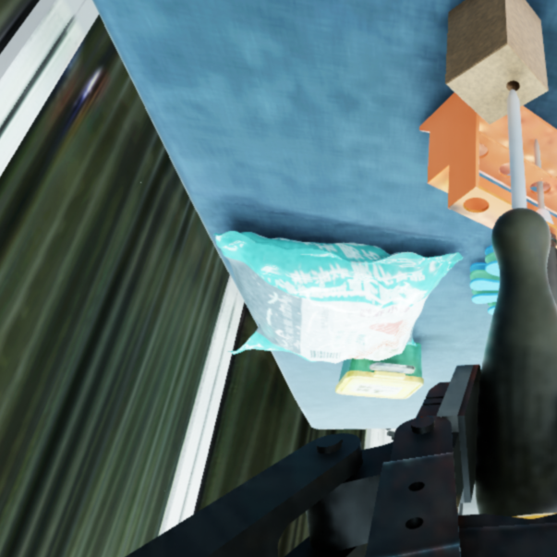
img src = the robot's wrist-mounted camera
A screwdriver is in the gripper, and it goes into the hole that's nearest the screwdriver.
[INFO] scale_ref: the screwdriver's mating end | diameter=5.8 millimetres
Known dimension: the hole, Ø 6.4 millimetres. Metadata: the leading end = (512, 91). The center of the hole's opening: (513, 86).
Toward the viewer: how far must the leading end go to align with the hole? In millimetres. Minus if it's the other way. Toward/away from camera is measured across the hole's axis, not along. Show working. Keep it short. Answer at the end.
Leading end at (512, 91), hole at (513, 86)
Gap along the axis ≈ 4.0 mm
Pushed straight in, it lands at (512, 85)
Its miss has a component of 0.5 px toward the viewer
Scale that way ≈ 1.72 px/mm
Offset = 0.5 / 1.72 = 0.3 mm
=> -0.3
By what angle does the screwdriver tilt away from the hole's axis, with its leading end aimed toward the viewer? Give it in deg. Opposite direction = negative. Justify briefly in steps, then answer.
Leading end at (512, 91)
50 mm back along its center line: (517, 166)
If it were straight, that would be at (517, 175)
The difference has a component of 8.2 px toward the viewer
At about 1.62 px/mm, that's 8.2 / 1.62 = 5.1 mm
Its tail end leans asin(5.1 / 50) = 6° that way, so its leading end points away from the viewer
=> -6
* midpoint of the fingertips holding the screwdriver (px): (531, 400)
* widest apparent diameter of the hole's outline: 14 px
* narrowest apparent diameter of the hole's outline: 11 px
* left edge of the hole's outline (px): (506, 86)
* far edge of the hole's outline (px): (513, 91)
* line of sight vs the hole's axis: 40 degrees
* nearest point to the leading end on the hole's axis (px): (513, 92)
